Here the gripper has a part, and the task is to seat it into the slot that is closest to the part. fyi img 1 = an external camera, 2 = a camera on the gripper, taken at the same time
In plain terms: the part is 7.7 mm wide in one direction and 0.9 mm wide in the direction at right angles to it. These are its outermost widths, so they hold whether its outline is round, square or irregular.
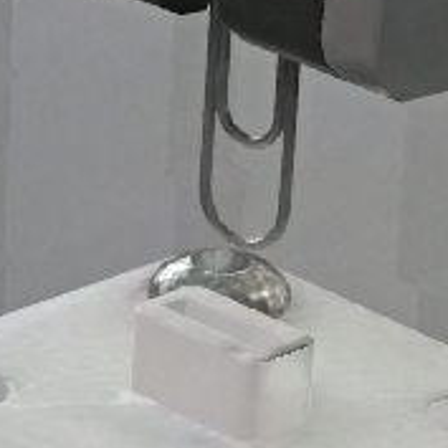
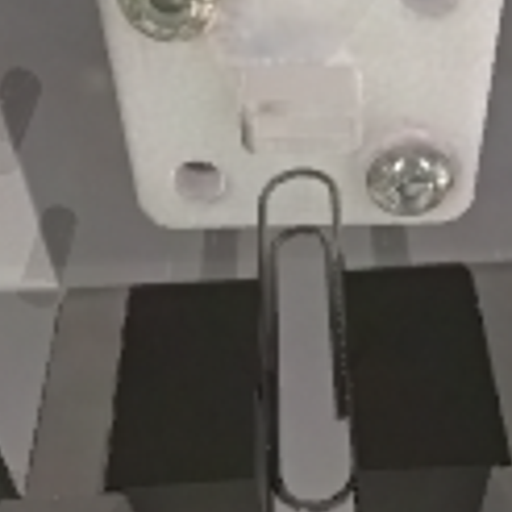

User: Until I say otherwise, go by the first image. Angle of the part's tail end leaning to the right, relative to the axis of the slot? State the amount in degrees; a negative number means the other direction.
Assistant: 0
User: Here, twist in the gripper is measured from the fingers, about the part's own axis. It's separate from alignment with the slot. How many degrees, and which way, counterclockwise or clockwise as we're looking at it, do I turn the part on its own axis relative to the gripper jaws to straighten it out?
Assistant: 6 degrees clockwise
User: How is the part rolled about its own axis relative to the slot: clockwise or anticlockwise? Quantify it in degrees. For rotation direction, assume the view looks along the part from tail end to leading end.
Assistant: 8 degrees anticlockwise
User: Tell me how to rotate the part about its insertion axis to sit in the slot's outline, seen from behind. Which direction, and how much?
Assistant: Clockwise, 8 degrees
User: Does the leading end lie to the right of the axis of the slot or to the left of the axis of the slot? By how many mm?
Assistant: 0.9 mm right
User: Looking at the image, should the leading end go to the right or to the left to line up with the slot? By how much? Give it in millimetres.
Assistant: 0.9 mm left
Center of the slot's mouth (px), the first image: (223, 323)
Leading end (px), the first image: (241, 249)
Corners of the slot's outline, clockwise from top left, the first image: (162, 304), (185, 296), (285, 341), (262, 350)
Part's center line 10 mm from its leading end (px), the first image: (250, 115)
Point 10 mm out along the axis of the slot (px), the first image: (232, 191)
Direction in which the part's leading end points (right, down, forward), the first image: [-0.08, 0.92, 0.38]
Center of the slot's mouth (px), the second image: (301, 128)
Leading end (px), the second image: (297, 169)
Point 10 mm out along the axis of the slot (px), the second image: (303, 195)
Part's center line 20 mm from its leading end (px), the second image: (304, 337)
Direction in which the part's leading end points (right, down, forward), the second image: [-0.04, -0.67, 0.74]
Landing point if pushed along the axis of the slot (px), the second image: (296, 134)
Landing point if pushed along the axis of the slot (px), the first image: (236, 322)
